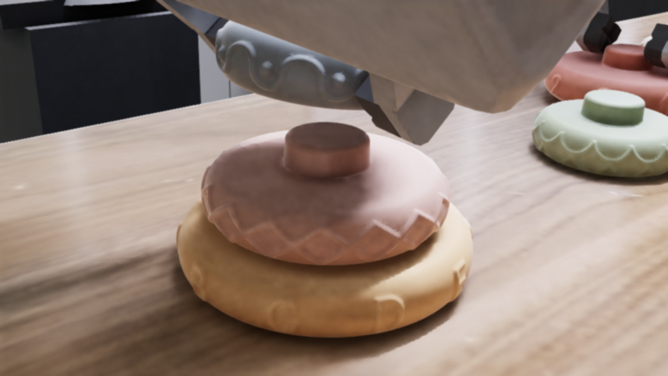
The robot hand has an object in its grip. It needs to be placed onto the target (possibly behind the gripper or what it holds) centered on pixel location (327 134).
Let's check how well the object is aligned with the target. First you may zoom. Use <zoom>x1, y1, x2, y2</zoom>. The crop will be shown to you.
<zoom>120, 0, 430, 310</zoom>
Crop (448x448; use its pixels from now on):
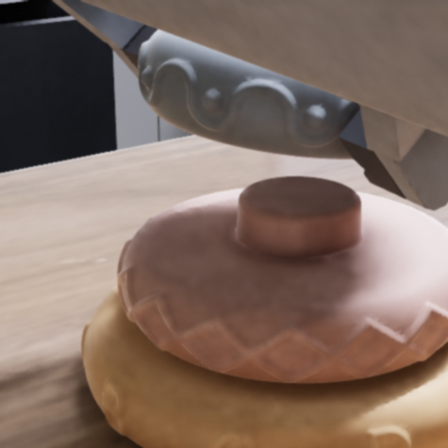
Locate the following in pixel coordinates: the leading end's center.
(285, 125)
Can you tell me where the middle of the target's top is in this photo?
(300, 194)
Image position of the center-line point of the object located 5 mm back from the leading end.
(288, 101)
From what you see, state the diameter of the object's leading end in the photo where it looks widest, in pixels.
272
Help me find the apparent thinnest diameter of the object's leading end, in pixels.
60
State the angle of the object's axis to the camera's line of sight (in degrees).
77.4
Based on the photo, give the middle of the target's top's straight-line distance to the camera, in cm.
22.6 cm
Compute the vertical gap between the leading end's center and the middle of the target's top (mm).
14
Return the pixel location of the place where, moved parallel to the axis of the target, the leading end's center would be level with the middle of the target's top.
(283, 191)
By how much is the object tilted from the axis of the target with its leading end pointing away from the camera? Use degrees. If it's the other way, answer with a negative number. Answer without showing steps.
-3.9
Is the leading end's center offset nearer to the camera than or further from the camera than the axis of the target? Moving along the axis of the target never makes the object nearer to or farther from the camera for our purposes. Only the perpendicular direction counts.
further
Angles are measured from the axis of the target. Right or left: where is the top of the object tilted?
right
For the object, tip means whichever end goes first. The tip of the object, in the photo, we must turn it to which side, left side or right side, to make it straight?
right
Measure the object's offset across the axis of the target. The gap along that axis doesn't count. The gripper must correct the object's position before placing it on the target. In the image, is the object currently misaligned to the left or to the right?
To the left
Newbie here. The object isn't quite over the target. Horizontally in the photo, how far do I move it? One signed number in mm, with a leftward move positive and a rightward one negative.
-4 mm
